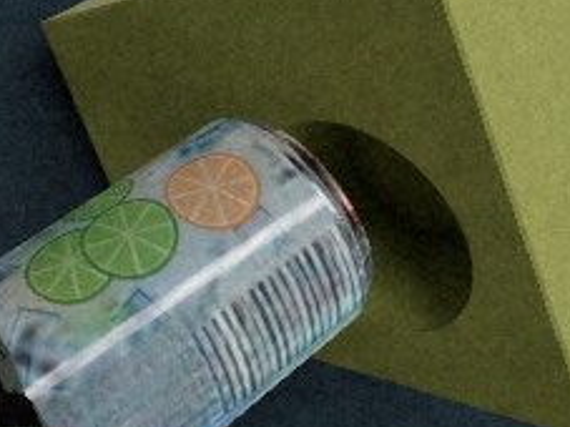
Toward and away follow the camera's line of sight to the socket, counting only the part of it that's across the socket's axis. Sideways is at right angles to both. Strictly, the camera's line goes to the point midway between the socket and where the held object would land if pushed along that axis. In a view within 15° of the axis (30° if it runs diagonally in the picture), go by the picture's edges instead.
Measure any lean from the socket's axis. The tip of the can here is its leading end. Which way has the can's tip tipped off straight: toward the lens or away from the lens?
Toward the lens, by 11°.
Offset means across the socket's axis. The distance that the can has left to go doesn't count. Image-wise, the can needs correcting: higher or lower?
Lower
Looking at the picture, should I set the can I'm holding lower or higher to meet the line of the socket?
lower
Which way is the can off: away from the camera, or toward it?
away
